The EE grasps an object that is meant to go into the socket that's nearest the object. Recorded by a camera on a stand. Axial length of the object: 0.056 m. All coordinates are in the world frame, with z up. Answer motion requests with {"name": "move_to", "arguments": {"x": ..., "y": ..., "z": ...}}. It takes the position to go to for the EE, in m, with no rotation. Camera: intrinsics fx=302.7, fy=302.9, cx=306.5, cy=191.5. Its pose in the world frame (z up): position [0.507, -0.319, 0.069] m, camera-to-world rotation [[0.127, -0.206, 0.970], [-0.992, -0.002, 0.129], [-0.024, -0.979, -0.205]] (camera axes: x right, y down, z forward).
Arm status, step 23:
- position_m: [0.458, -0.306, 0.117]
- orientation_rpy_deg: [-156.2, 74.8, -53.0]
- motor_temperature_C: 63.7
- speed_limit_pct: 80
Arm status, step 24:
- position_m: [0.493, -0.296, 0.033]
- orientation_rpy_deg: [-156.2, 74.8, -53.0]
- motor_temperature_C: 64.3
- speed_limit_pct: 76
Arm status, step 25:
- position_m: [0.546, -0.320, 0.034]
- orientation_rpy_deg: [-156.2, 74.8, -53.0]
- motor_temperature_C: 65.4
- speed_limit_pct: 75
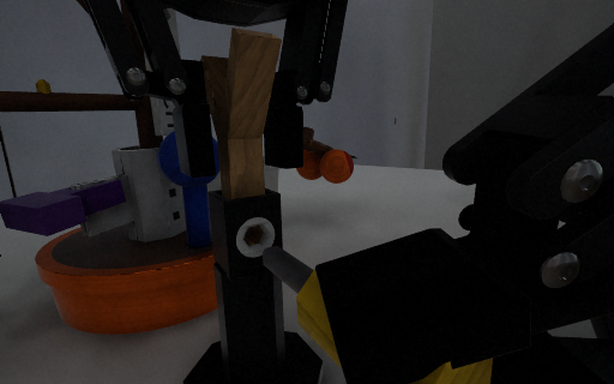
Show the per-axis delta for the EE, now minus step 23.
[0.088, -0.014, -0.083]

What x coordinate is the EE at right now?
0.546 m

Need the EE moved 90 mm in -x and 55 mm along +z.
{"name": "move_to", "arguments": {"x": 0.456, "y": -0.320, "z": 0.089}}
